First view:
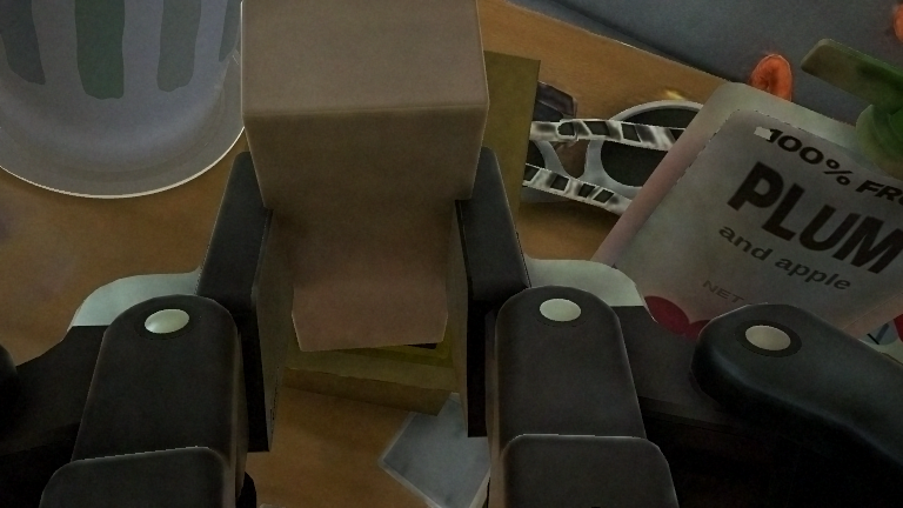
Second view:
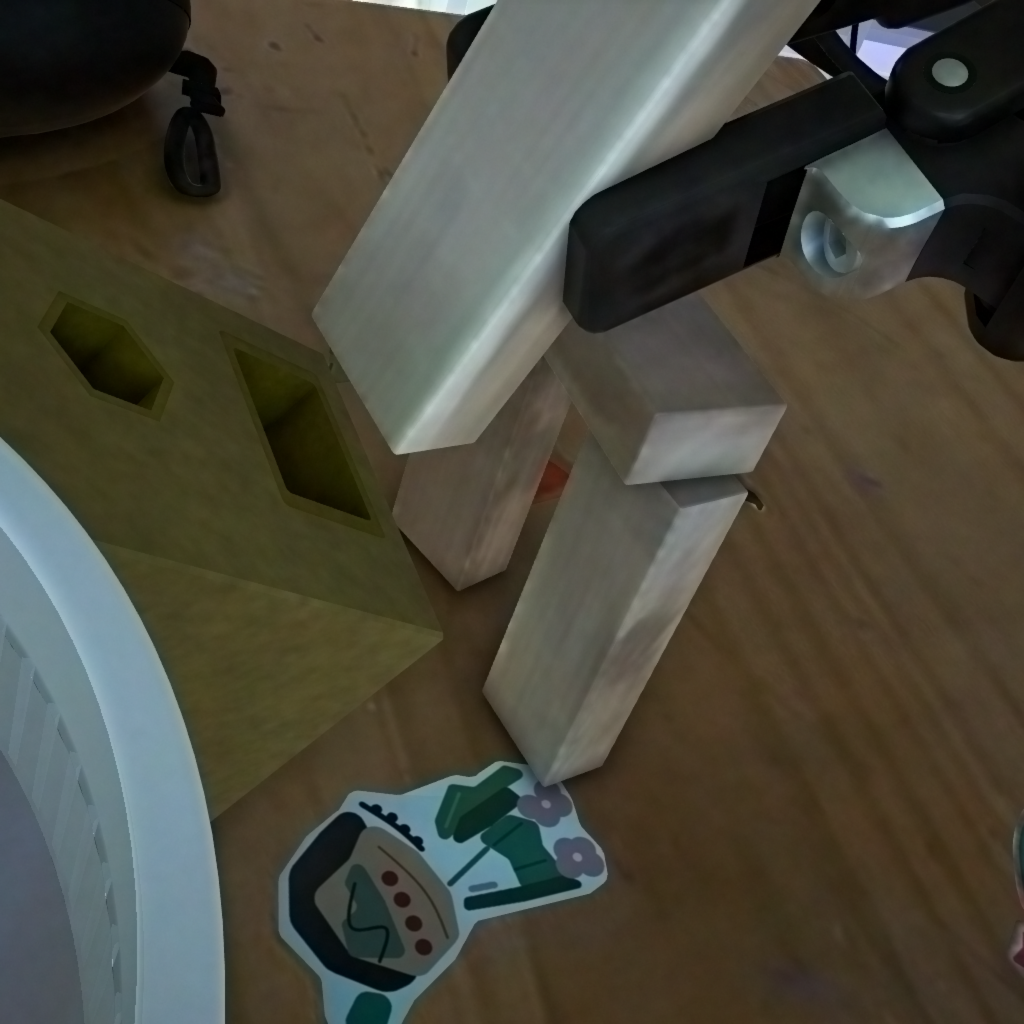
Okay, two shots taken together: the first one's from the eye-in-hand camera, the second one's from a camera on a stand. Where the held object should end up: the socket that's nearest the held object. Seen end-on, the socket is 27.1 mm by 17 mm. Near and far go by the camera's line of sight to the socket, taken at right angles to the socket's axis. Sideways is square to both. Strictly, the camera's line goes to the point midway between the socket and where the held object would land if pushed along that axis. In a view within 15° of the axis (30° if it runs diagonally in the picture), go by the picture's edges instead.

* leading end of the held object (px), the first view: (370, 308)
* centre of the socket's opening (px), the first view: (385, 305)
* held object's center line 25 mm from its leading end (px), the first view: (368, 250)
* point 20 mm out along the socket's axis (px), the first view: (388, 306)
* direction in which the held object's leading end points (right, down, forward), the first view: [-0.07, 0.41, 0.91]
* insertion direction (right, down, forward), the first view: [-0.09, 0.05, 0.99]
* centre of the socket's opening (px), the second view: (302, 433)
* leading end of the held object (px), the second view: (392, 380)
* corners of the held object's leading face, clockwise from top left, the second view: (308, 314), (390, 309), (475, 444), (393, 457)
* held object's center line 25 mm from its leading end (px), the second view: (480, 250)
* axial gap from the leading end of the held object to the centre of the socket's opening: 0.0161 m
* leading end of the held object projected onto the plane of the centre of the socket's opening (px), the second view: (312, 451)
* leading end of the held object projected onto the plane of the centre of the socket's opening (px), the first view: (370, 307)
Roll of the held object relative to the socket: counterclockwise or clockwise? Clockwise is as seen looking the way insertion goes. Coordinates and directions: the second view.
counterclockwise
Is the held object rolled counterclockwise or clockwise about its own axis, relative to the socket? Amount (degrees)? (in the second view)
counterclockwise, 12°
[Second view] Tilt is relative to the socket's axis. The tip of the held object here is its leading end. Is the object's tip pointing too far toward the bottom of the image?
Yes
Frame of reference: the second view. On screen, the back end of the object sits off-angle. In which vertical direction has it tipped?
Up
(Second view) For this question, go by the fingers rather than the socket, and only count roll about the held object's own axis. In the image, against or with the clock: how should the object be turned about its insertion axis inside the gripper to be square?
with the clock
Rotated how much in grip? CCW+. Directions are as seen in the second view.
+2°
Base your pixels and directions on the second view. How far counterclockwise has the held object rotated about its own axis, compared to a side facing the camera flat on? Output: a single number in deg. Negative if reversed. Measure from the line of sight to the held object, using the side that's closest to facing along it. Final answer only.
-36
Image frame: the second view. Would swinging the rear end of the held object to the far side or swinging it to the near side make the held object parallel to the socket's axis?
far side
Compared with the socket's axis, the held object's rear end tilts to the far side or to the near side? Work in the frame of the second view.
near side
